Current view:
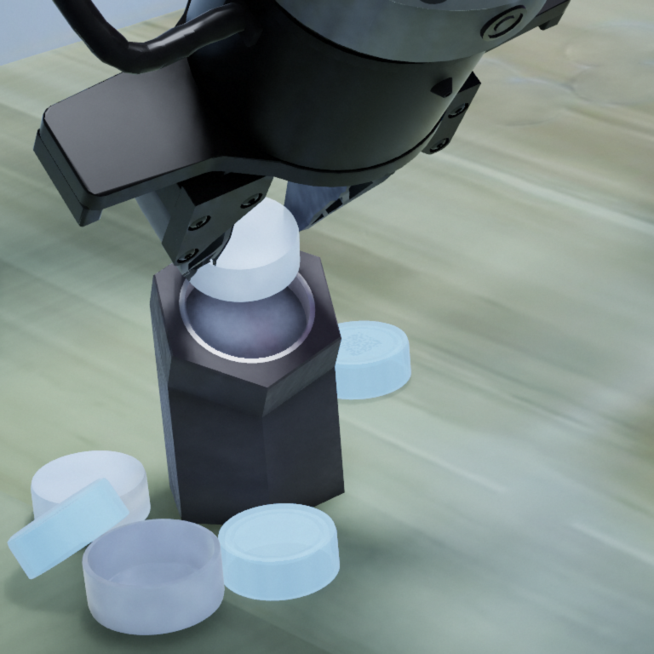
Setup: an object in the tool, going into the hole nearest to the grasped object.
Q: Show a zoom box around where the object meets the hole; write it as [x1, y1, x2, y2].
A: [110, 140, 420, 450]
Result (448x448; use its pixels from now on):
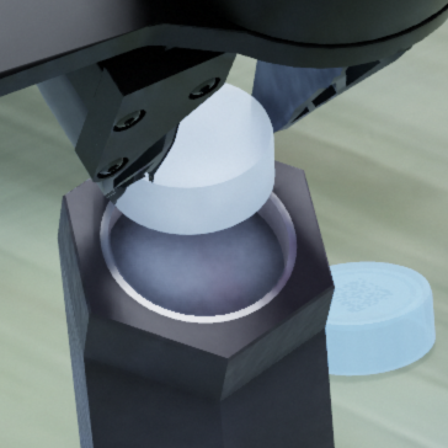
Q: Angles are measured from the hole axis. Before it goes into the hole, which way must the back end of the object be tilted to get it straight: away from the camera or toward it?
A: The back end must be tilted 11° toward the camera.
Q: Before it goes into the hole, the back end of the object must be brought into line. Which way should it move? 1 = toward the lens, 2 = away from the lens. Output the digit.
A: 1
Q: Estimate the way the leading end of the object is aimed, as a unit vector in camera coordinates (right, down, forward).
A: [0.00, 0.72, 0.69]
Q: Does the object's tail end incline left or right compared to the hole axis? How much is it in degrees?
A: 9° left
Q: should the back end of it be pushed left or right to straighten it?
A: right
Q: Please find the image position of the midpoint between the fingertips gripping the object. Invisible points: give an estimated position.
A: [183, 161]
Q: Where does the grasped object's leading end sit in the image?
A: [190, 178]
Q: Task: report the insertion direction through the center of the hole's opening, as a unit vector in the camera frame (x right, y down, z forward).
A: [-0.13, 0.55, 0.82]
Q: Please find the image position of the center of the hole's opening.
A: [198, 239]
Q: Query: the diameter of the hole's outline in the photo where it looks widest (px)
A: 182
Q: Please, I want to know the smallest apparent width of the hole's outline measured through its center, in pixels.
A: 149
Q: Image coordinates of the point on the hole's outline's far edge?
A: [211, 167]
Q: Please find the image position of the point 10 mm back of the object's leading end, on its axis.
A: [188, 139]
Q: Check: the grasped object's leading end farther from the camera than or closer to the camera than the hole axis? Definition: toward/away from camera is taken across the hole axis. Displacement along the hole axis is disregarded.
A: Farther
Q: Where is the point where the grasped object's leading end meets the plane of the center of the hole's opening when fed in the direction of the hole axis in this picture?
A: [187, 193]
